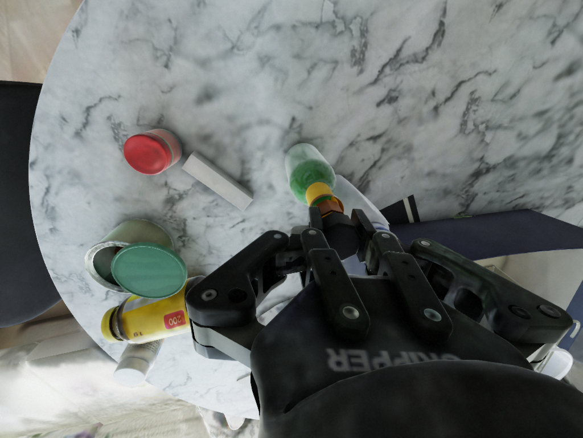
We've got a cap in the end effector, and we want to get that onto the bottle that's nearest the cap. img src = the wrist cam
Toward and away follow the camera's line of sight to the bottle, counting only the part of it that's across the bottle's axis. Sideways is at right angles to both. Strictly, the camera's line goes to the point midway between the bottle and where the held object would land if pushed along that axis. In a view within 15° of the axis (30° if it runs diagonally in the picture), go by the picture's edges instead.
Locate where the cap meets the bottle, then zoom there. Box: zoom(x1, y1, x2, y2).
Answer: zoom(280, 180, 380, 280)
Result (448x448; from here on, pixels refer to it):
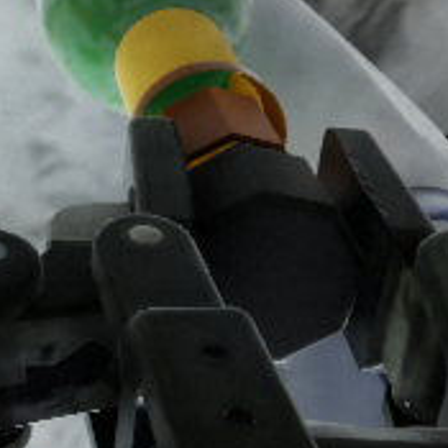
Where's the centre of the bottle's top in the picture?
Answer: (234, 195)
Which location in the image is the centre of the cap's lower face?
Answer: (244, 219)
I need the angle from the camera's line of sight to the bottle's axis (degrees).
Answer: 32°
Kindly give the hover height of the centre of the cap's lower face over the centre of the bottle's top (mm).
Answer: 2.4 mm
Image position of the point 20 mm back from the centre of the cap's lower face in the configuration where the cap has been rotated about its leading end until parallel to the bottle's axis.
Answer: (278, 292)
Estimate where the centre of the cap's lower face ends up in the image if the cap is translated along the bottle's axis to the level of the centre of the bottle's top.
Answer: (240, 212)
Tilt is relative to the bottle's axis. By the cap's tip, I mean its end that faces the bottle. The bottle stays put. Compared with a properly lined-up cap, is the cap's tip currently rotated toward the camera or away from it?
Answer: The tip is rotated 7° away from the camera.
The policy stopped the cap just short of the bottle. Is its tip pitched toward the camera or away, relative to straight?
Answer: Its tip is pitched away from the camera.
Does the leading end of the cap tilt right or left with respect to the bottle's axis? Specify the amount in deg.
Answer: right, 1°
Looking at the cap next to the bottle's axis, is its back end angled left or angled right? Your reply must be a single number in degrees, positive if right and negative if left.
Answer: -1
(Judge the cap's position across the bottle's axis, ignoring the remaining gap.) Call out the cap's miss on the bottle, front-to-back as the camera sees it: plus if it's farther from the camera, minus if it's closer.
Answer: +3.3 mm
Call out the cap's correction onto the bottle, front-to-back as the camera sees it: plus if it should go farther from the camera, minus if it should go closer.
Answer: -3.3 mm
